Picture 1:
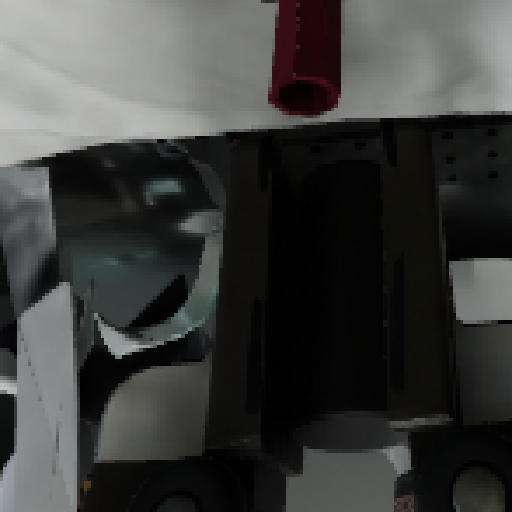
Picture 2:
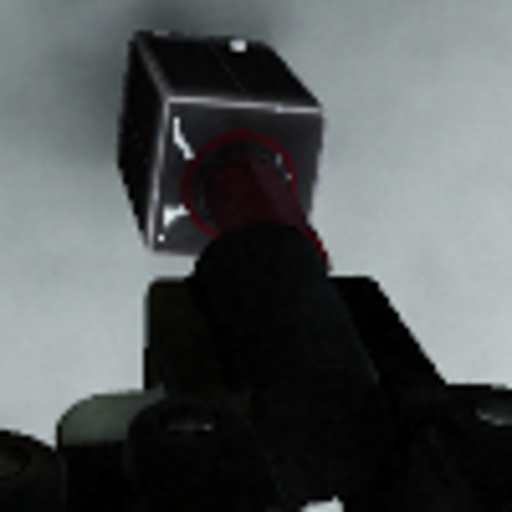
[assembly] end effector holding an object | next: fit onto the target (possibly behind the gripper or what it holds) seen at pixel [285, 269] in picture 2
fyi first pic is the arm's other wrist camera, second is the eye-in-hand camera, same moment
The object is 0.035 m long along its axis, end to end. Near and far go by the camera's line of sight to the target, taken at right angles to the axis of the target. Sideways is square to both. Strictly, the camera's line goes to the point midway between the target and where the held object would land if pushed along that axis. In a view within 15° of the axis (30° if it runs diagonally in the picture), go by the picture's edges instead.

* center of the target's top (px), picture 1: [304, 97]
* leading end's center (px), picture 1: [350, 188]
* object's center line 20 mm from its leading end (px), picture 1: [353, 314]
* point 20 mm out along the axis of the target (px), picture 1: [300, 207]
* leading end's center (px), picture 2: [256, 284]
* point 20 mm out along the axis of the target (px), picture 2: [318, 333]
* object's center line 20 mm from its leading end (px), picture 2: [287, 366]
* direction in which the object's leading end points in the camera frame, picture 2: [-0.04, -0.40, 0.92]
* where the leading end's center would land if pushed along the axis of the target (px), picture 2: [235, 238]
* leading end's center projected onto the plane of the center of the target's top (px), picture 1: [349, 107]
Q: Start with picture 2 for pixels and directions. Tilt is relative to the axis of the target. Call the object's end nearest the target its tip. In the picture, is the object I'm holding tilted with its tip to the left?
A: No
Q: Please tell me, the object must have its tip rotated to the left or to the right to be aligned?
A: To the left.
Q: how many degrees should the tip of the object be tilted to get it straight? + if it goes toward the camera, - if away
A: -3°
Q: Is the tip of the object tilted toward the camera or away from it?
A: toward
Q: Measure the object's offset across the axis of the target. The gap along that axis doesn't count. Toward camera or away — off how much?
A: 7 mm toward the camera.
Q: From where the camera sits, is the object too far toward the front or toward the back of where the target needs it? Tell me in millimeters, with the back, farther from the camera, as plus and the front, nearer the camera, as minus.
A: -7 mm
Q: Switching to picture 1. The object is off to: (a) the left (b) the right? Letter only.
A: b
